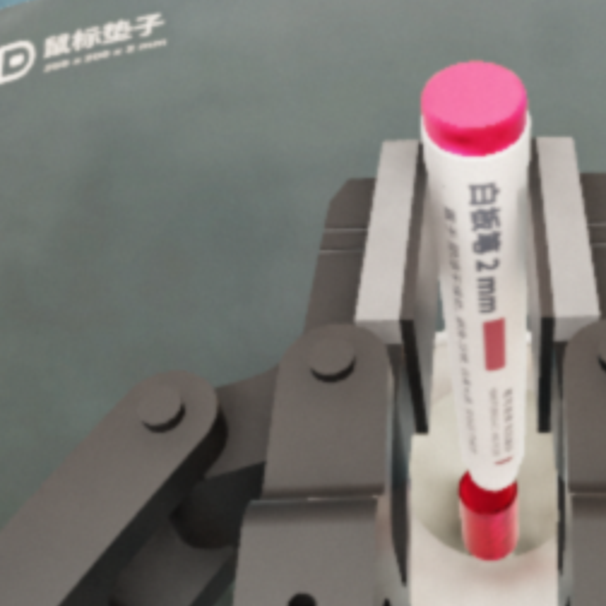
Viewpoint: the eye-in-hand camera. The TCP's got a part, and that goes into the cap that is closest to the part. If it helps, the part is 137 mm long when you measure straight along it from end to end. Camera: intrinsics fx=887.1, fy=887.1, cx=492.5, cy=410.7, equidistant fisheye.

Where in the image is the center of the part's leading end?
(494, 486)
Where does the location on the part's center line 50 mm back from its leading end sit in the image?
(490, 400)
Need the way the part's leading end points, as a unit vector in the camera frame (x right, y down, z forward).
[0.02, 0.43, 0.90]
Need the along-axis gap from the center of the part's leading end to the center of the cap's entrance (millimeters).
4 mm
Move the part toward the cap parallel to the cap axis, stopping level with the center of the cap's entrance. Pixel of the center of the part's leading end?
(495, 493)
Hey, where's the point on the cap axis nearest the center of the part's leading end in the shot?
(487, 480)
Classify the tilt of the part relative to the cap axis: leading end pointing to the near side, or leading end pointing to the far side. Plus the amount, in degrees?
Far side, 7°
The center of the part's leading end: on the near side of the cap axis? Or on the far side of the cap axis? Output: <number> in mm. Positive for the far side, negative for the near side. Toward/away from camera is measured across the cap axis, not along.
-2
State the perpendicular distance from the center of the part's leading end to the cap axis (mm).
2 mm
